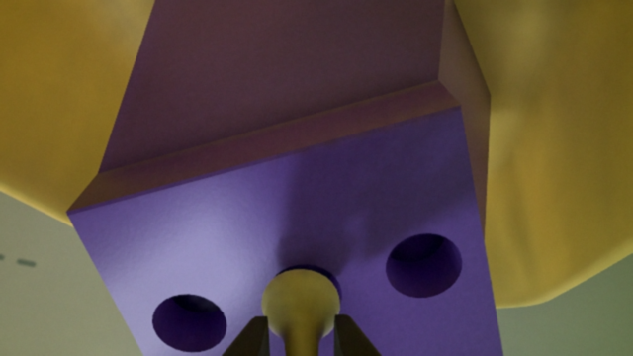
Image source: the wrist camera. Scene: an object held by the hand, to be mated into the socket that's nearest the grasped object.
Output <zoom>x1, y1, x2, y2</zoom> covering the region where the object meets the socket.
<zoom>190, 176, 370, 356</zoom>
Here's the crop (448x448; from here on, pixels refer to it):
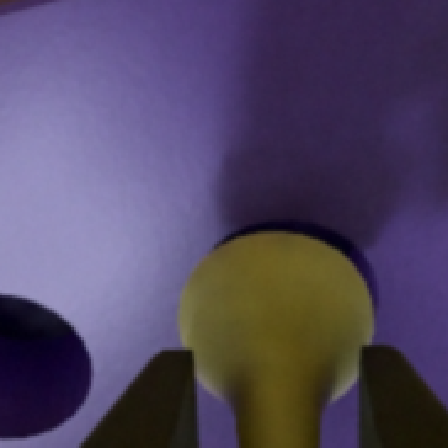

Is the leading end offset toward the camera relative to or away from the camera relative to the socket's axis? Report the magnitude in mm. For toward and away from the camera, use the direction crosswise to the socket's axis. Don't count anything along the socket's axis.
Toward, 6 mm

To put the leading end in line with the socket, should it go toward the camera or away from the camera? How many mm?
Away, 6 mm

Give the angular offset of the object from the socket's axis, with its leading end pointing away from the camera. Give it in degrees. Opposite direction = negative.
-3

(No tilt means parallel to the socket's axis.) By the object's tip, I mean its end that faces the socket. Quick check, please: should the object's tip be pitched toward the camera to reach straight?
No
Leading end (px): [275, 306]
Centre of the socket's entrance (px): [285, 298]
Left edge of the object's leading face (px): [179, 307]
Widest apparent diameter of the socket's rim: 187 px
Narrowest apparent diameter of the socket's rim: 151 px
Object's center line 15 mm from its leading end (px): [275, 430]
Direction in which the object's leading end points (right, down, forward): [-0.03, -0.47, 0.88]
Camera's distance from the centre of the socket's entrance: 13.5 cm
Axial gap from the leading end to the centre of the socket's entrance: 9 mm
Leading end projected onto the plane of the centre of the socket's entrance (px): [275, 251]
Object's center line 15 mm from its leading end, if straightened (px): [276, 422]
